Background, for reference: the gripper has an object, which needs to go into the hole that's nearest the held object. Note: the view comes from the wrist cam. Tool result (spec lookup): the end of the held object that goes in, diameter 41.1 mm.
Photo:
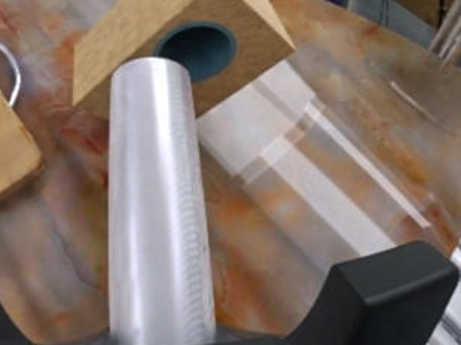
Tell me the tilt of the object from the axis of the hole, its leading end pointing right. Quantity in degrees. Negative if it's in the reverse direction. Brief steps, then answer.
Leading end at [150, 81]
50 mm back along its center line: [154, 172]
If it were straight, that would be at [164, 166]
The difference has a component of 11.1 px left
At about 2.24 px/mm, that's 11.1 / 2.24 = 5.0 mm
Its tail end leans asin(5.0 / 50) = 6° that way, so its leading end points right
Final answer: +6

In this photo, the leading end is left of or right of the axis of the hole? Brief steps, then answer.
Leading end at [150, 81], hole at [195, 54]
Gap along the axis ≈ 16.3 mm
Pushed straight in, it lands at [147, 58]
Its miss has a component of 48.3 px left
Scale that way ≈ 1.8 px/mm
Offset = 48.3 / 1.8 = 26.8 mm
Final answer: Left

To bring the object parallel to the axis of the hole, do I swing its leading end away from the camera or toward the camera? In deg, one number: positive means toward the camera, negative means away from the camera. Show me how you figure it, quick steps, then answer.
If it were straight, the object would be seen about 49° from end-on
It's seen about 55° from end-on
Its tail end leans 55 - 49 = 6° away from the camera, so its leading end points toward the camera
Final answer: -6

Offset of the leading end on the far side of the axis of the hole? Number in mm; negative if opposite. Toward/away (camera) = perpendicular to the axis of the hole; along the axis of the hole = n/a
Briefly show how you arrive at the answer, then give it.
Leading end at [150, 81], hole at [195, 54]
Gap along the axis ≈ 16.3 mm
Pushed straight in, it lands at [147, 58]
Its miss has a component of 6.4 px toward the camera
Scale that way ≈ 1.25 px/mm
Offset = 6.4 / 1.25 = 5.1 mm
Final answer: -5.1

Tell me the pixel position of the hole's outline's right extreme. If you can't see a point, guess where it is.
[231, 46]

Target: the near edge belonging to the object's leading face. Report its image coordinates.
[142, 57]

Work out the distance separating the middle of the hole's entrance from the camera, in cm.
19.9 cm

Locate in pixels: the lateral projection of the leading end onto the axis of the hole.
[201, 76]
